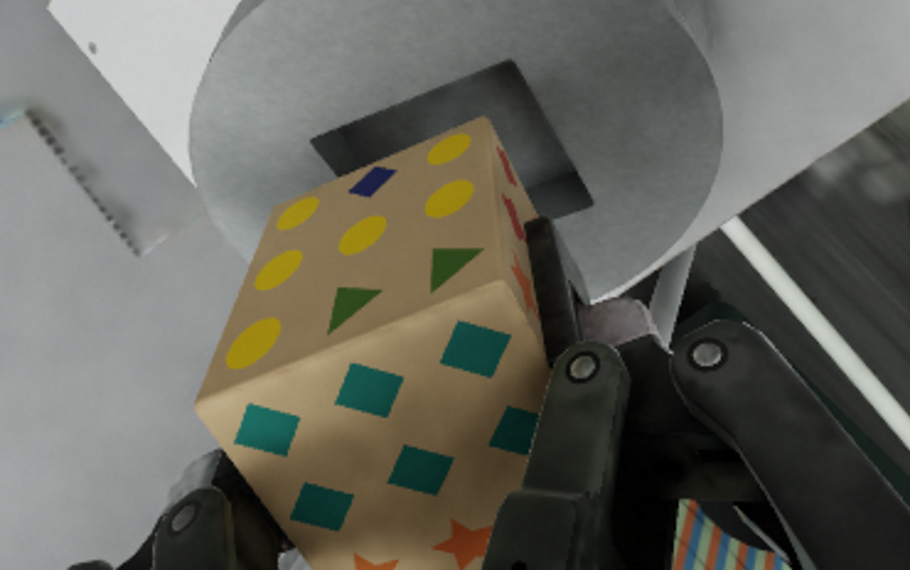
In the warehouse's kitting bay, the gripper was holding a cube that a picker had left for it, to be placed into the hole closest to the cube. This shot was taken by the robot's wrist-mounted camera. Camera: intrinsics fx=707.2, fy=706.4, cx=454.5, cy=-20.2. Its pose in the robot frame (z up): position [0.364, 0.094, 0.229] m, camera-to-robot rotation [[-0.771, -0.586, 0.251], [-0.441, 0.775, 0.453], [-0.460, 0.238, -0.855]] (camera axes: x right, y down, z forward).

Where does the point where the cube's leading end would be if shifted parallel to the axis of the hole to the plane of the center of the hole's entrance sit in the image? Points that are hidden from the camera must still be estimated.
[430, 174]
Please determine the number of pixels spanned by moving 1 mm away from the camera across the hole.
2.5
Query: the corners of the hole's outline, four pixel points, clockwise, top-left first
[307, 139], [512, 57], [596, 205], [413, 268]
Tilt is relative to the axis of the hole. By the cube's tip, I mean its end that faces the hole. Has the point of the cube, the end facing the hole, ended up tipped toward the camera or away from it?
Away from it
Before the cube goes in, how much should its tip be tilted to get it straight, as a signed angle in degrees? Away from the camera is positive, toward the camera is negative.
-15°
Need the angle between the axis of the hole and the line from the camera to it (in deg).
46°
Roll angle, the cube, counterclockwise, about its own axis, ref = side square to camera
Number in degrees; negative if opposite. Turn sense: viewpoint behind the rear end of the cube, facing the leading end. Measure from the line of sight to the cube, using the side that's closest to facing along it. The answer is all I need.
28
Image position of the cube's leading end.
[429, 251]
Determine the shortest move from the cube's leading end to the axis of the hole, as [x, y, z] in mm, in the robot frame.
[-5.8, -3.3, -3.7]
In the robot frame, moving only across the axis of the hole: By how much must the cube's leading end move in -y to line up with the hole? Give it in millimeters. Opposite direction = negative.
3.3
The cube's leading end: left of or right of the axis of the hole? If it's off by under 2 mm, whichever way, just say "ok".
left
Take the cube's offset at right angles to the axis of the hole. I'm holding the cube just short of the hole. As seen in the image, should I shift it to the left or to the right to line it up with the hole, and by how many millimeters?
To the right, 7.7 mm
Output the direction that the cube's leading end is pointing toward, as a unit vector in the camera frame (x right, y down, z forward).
[-0.01, -0.28, 0.96]
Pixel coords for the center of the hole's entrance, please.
[457, 173]
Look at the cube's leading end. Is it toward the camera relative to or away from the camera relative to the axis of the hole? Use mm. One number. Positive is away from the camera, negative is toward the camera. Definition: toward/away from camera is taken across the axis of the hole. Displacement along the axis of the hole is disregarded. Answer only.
-0.1
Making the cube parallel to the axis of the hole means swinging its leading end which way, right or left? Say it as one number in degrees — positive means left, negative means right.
1
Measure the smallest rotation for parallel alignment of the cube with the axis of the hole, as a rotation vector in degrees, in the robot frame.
[-11, -7, -7]
